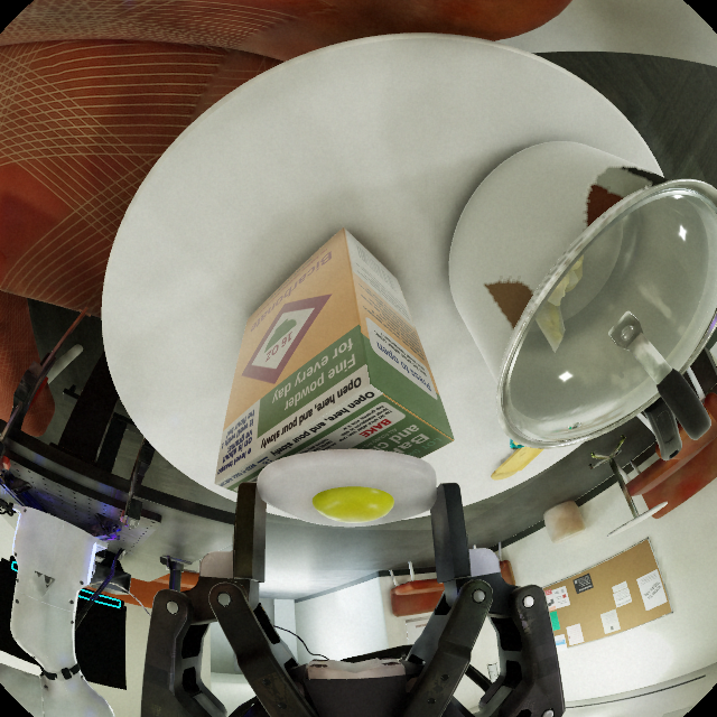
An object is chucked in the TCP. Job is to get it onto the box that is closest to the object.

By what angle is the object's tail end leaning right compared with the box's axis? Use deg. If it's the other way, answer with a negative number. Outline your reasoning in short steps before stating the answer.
Leading end at [352, 491]
10 mm back along its center line: [352, 515]
If it were straight, that would be at [354, 515]
The difference has a component of 2.0 px left
At about 2.67 px/mm, that's 2.0 / 2.67 = 0.7 mm
Its tail end leans asin(0.7 / 10) = 4° that way, so its leading end points right
So: -4
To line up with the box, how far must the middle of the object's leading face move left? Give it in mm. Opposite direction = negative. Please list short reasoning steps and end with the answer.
Leading end at [352, 491], box at [324, 470]
Gap along the axis ≈ 8.0 mm
Pushed straight on, it lands at [350, 473]
Its miss has a component of 26.0 px right
Scale that way ≈ 2.53 px/mm
Offset = 26.0 / 2.53 = 10.3 mm
So: +10.3
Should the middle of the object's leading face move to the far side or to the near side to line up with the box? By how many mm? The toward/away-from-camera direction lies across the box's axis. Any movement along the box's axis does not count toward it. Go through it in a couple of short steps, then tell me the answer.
Leading end at [352, 491], box at [324, 470]
Gap along the axis ≈ 8.0 mm
Pushed straight on, it lands at [350, 473]
Its miss has a component of 5.3 px to the far side
Scale that way ≈ 1.14 px/mm
Offset = 5.3 / 1.14 = 4.6 mm
So: 4.6 mm to the near side
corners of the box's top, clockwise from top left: [211, 485], [371, 382], [455, 441], [299, 514]
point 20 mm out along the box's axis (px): [326, 517]
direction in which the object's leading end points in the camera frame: [-0.03, -0.68, 0.73]
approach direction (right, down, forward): [-0.10, -0.68, 0.72]
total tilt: 4 degrees
